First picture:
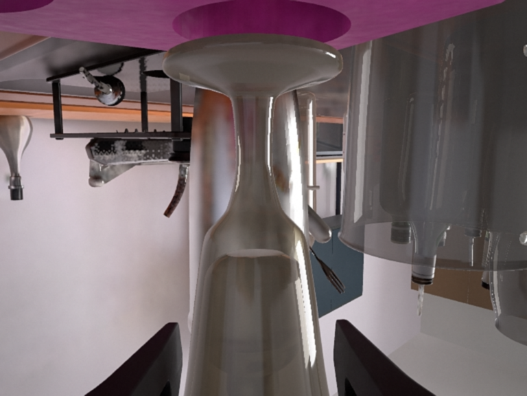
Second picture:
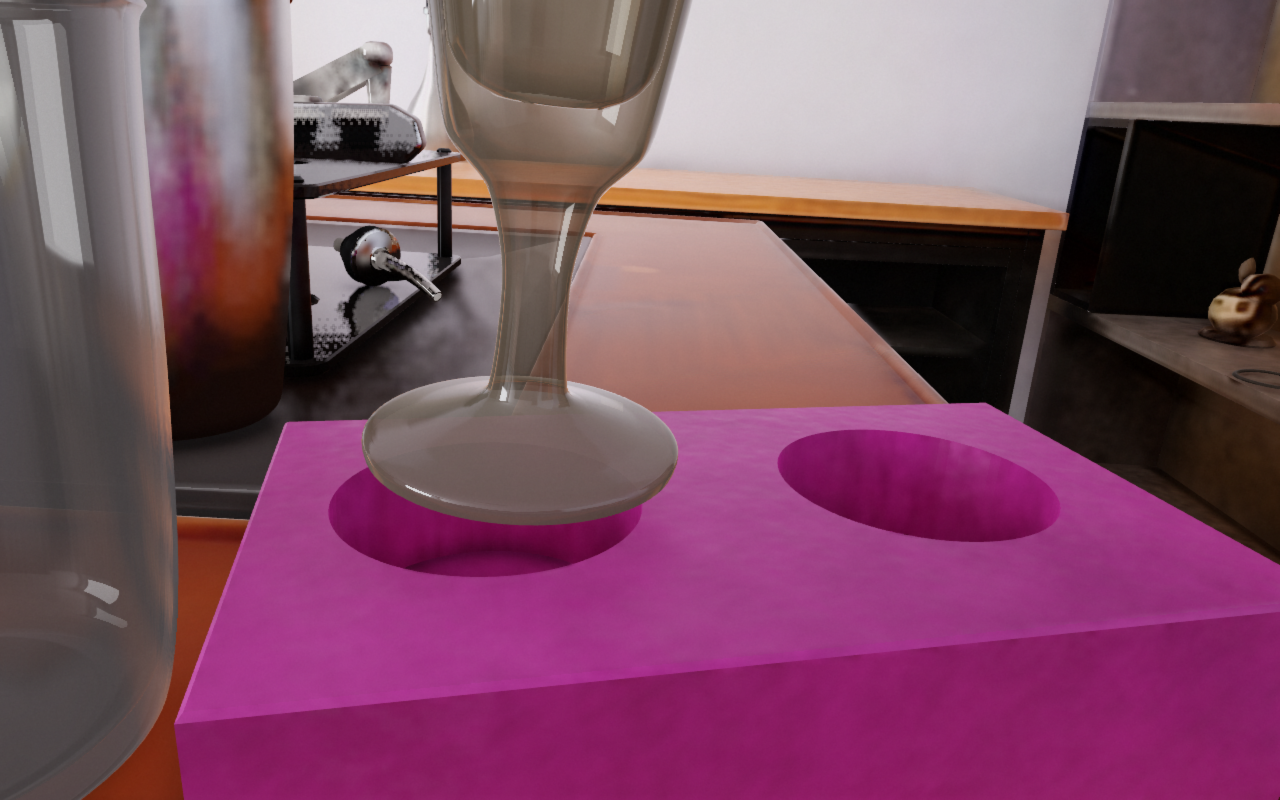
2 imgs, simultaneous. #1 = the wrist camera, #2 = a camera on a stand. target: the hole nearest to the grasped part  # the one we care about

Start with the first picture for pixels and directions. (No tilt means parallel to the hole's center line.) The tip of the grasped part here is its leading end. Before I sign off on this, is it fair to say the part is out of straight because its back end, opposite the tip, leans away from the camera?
No
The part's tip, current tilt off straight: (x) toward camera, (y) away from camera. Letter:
y
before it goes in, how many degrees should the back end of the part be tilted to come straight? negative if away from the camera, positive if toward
-4°
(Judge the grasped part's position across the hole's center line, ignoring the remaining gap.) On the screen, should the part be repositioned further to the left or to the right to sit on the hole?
It should be repositioned further to the right.
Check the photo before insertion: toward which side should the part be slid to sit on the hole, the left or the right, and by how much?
The right, 2 mm
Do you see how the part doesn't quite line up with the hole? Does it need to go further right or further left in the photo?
It needs to go further right.
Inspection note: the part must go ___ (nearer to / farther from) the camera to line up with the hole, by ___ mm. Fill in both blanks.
Farther from, 5 mm
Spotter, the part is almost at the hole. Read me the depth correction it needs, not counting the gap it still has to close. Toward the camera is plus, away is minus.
-5 mm
